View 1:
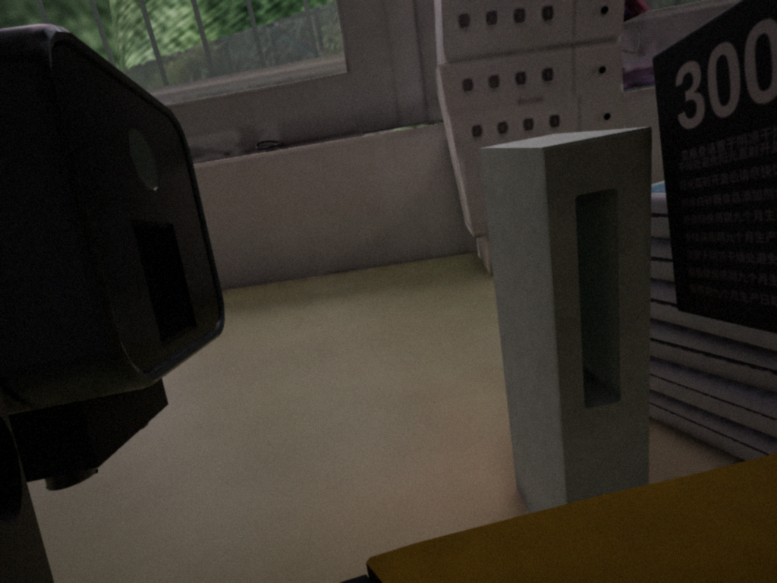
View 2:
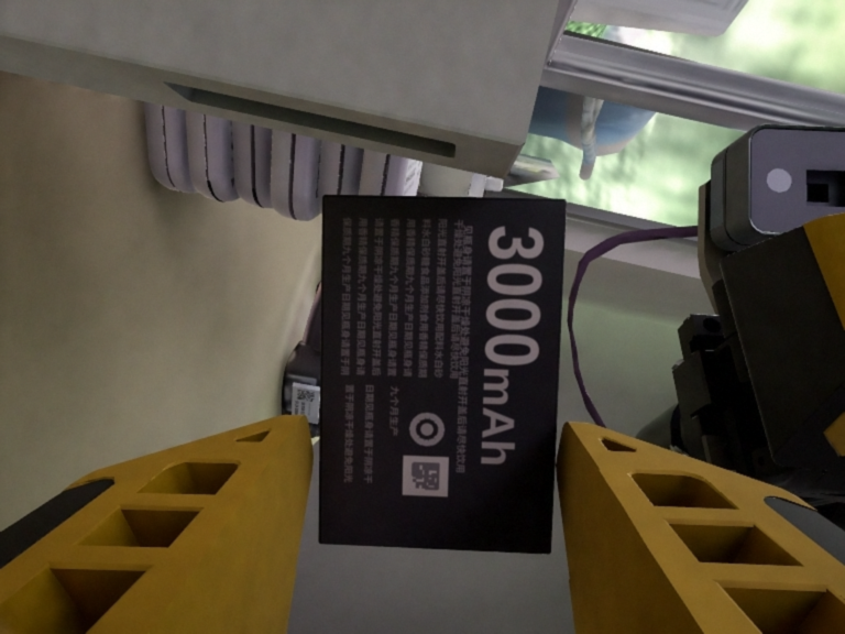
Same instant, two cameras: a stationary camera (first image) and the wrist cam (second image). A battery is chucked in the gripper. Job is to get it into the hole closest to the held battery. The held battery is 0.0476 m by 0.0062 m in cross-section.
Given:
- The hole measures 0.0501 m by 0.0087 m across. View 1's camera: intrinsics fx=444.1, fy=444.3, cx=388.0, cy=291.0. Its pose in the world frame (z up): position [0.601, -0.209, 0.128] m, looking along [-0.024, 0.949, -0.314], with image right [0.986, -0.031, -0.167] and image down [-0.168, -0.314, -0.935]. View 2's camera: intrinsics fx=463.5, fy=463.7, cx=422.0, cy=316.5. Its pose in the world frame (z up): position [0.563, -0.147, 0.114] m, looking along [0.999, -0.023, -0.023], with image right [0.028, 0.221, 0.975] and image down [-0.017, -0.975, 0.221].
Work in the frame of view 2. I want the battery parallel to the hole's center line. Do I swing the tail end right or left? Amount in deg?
Left, 11 deg

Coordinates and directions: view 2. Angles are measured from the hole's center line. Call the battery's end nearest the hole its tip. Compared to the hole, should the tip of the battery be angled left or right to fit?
Right.

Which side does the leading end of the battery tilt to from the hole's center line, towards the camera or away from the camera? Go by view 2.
Away

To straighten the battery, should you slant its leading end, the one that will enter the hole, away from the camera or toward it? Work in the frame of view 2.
toward

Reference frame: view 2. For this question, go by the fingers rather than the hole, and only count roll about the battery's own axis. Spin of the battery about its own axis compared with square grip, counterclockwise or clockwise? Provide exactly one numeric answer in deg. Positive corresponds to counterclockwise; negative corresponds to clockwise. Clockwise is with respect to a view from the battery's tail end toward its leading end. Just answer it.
0

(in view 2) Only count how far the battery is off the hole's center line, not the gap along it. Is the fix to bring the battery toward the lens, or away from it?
Toward the lens, 8.2 mm.

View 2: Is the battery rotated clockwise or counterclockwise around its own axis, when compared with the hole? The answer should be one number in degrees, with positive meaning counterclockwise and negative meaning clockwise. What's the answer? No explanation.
-1
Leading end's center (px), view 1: (679, 185)
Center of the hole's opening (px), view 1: (599, 307)
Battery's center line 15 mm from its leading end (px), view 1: (746, 174)
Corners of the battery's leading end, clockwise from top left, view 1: (649, 57), (683, 51), (706, 305), (675, 311)
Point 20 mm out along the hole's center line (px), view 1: (661, 345)
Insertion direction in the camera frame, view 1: [-0.08, -0.30, 0.95]
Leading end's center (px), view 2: (443, 198)
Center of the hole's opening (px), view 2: (313, 121)
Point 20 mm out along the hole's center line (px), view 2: (291, 235)
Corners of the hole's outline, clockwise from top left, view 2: (160, 80), (455, 143), (454, 158), (189, 101)
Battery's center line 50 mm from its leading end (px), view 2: (436, 443)
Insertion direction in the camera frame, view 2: [0.22, -0.97, -0.08]
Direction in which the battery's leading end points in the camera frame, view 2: [0.03, -1.00, -0.06]
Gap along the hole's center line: 5.8 mm
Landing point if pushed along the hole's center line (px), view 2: (449, 169)
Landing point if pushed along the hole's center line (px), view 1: (658, 183)

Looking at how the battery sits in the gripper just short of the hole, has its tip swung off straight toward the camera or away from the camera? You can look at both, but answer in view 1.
Its tip has swung 6° away from the camera.
